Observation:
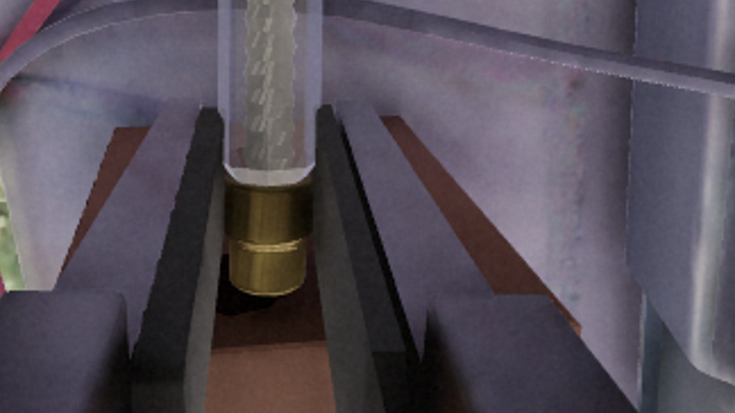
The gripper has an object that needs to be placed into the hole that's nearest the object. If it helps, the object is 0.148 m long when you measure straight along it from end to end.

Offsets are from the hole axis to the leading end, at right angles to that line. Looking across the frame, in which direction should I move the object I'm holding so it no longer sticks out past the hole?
To the left.
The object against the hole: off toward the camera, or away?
toward the camera
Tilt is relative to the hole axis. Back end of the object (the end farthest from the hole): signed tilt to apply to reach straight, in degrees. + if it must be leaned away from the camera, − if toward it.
-10.5°
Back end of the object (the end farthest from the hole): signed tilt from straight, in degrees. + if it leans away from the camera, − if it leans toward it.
10.5°
